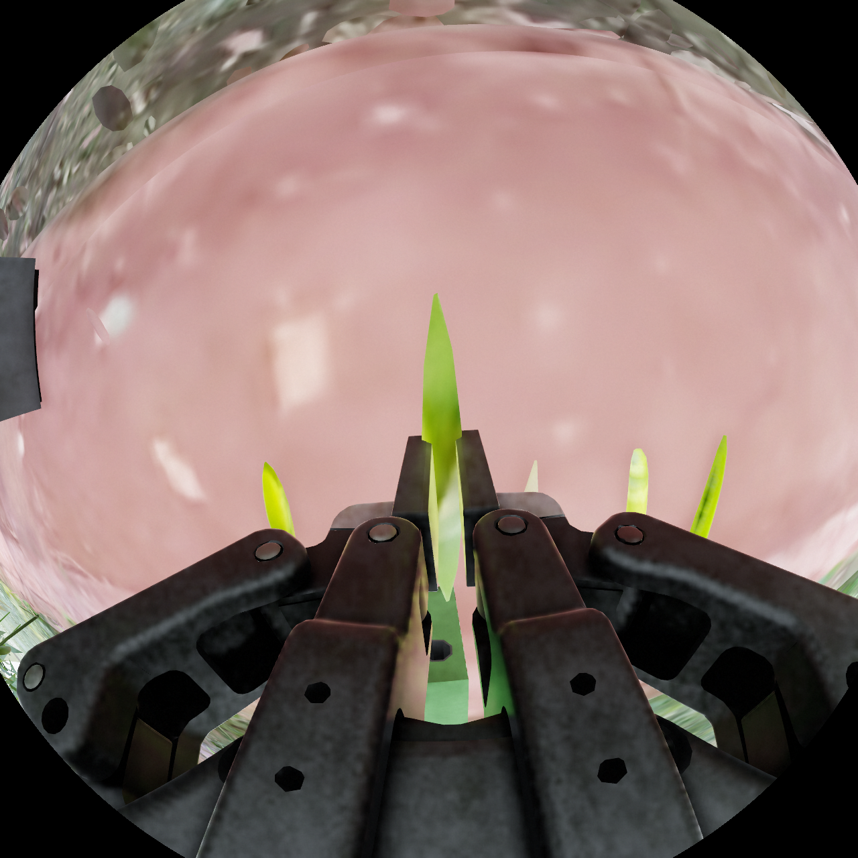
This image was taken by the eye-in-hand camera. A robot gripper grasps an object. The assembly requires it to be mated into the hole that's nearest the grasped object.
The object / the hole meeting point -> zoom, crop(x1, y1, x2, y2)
crop(350, 460, 600, 710)
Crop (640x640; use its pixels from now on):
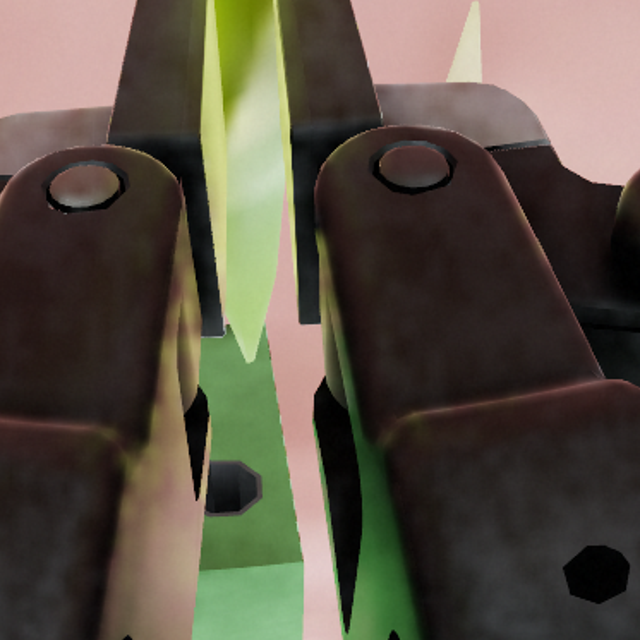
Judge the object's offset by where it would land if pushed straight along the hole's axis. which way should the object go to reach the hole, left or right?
left
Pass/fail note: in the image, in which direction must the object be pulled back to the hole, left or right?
Left
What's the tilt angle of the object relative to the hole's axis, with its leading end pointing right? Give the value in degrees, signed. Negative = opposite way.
-0.8
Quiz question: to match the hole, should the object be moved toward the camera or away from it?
Away from it
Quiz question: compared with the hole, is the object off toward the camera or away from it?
Toward it
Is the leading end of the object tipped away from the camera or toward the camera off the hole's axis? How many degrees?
Away, 1.9°
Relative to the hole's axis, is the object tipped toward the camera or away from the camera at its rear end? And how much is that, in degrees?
Toward, 1.9°
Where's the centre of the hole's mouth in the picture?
x=222, y=487
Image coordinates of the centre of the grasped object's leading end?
x=249, y=361
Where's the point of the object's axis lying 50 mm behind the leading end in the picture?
x=237, y=27
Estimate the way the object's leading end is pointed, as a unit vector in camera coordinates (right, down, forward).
[0.05, 0.96, 0.28]
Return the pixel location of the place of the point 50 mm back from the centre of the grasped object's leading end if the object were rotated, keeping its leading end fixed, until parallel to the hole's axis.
x=230, y=22
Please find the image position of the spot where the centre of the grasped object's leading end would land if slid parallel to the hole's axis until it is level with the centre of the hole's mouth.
x=257, y=512
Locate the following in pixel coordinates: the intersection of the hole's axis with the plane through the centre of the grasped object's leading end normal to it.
x=209, y=336
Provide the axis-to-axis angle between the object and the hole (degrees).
2.0°
